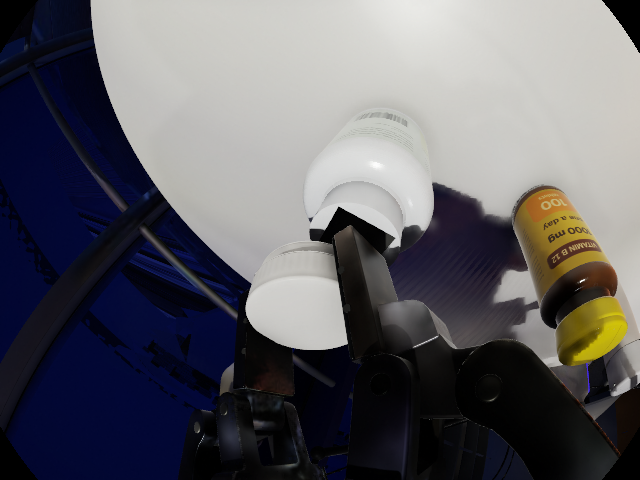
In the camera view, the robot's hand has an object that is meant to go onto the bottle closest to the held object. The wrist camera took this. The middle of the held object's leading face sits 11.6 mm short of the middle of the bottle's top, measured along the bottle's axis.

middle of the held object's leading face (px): (311, 281)
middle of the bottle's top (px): (353, 242)
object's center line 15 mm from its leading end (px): (308, 316)
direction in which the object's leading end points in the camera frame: [0.03, -0.61, 0.79]
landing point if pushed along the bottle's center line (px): (321, 258)
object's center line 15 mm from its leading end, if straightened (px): (295, 316)

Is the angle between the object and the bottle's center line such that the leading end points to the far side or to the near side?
far side

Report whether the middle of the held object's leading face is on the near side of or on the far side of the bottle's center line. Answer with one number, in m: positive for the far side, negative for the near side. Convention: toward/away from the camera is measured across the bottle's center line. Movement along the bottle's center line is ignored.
+0.0140

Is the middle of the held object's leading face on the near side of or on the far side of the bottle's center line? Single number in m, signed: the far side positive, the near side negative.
+0.0140

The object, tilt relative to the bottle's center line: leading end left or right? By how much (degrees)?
left, 15°

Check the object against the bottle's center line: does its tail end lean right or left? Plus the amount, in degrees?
right, 15°
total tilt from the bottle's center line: 17°
